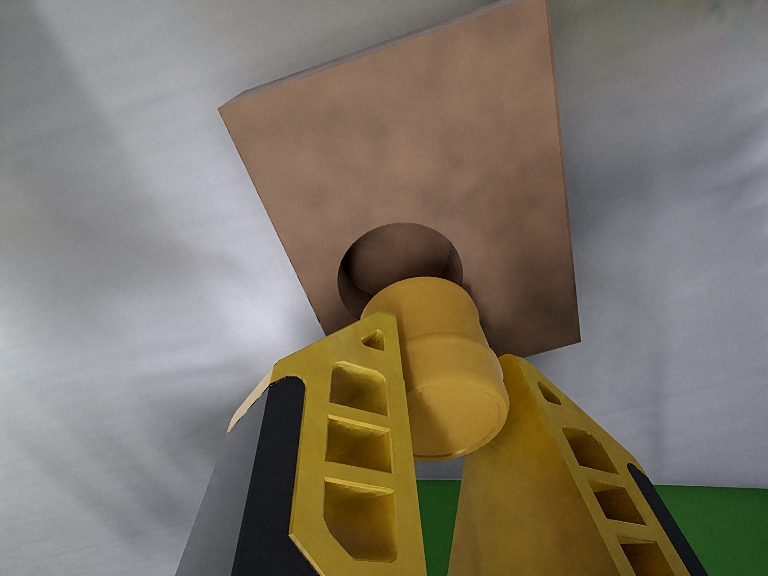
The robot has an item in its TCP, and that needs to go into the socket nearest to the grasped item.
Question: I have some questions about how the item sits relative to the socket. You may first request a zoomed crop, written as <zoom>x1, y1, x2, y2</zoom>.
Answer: <zoom>250, 140, 620, 510</zoom>
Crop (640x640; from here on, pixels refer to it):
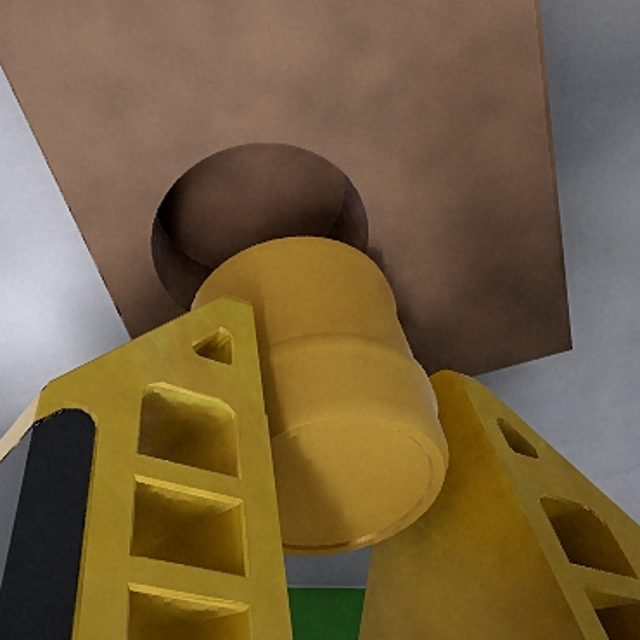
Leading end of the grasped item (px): [290, 318]
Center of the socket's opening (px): [260, 244]
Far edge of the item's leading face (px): [304, 386]
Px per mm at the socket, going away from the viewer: 5.1
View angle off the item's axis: 43°
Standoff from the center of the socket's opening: 10 mm
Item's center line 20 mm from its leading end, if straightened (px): [309, 399]
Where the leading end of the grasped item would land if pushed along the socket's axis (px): [283, 285]
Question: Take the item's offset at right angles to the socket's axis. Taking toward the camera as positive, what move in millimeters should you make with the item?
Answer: 9 mm
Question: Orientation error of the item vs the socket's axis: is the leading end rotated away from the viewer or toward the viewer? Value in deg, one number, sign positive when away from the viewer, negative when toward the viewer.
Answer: -7
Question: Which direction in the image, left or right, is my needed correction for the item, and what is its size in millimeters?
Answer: Left, 2 mm
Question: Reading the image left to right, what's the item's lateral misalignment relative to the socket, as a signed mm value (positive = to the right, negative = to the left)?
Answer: +2 mm
